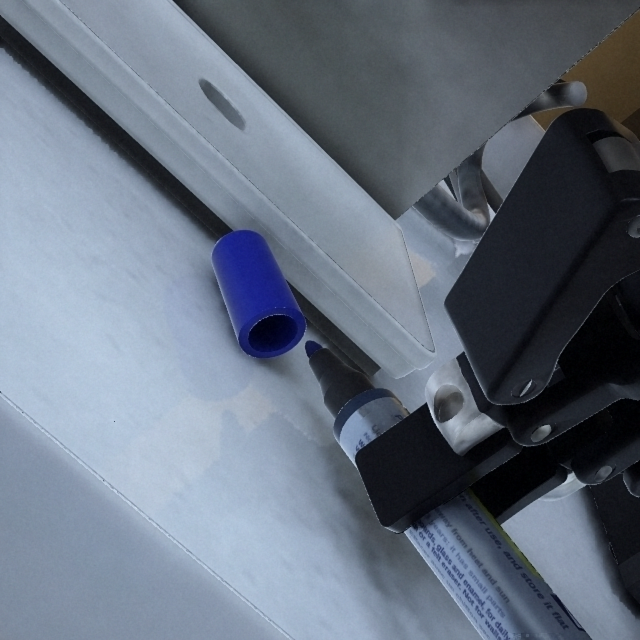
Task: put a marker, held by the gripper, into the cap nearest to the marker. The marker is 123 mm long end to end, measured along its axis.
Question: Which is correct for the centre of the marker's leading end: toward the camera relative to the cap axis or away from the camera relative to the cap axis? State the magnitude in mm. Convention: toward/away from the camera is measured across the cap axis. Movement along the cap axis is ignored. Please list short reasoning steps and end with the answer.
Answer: Leading end at [307, 342], cap at [272, 333]
Gap along the axis ≈ 4.2 mm
Pushed straight in, it lands at [302, 331]
Its miss has a component of 9.3 px away from the camera
Scale that way ≈ 2.55 px/mm
Offset = 9.3 / 2.55 = 3.6 mm
=> away, 3.6 mm
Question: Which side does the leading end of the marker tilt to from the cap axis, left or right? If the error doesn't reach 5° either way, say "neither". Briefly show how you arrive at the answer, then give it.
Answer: Leading end at [307, 342]
50 mm back along its center line: [405, 468]
If it were straight, that would be at [370, 484]
The difference has a component of 38.6 px right
At about 4.17 px/mm, that's 38.6 / 4.17 = 9.3 mm
Its tail end leans asin(9.3 / 50) = 11° that way, so its leading end points left
=> left
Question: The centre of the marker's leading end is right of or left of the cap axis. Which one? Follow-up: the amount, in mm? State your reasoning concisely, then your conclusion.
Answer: Leading end at [307, 342], cap at [272, 333]
Gap along the axis ≈ 4.2 mm
Pushed straight in, it lands at [302, 331]
Its miss has a component of 28.3 px right
Scale that way ≈ 3.79 px/mm
Offset = 28.3 / 3.79 = 7.5 mm
=> right, 7.5 mm
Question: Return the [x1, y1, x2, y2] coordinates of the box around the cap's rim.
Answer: [248, 314, 297, 352]
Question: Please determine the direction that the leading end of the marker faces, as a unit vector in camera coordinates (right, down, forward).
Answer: [-0.48, -0.60, 0.65]
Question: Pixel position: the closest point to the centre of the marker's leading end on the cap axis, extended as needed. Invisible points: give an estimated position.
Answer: [277, 344]
